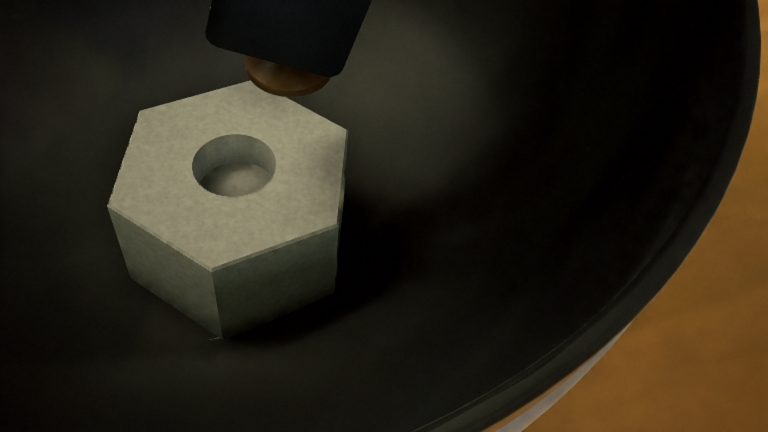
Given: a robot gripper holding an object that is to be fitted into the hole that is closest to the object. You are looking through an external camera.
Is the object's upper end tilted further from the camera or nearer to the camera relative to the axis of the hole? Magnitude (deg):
0 degrees

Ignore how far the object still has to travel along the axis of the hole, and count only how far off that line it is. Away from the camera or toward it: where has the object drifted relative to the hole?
Away from it

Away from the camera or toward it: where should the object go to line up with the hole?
Toward it

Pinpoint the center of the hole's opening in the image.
(234, 164)

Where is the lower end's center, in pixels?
(289, 67)

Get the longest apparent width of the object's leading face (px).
88 px

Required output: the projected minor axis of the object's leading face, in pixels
59 px

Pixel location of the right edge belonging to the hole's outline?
(276, 162)

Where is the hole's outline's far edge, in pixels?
(233, 134)

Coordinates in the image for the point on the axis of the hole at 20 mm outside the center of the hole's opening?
(226, 88)

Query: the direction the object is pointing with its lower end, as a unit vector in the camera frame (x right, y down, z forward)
[-0.09, 0.61, 0.79]

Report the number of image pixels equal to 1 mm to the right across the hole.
5.3

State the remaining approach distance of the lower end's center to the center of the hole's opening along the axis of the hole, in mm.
23 mm

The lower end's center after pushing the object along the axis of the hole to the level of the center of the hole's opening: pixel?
(291, 155)

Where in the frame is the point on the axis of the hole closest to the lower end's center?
(225, 76)
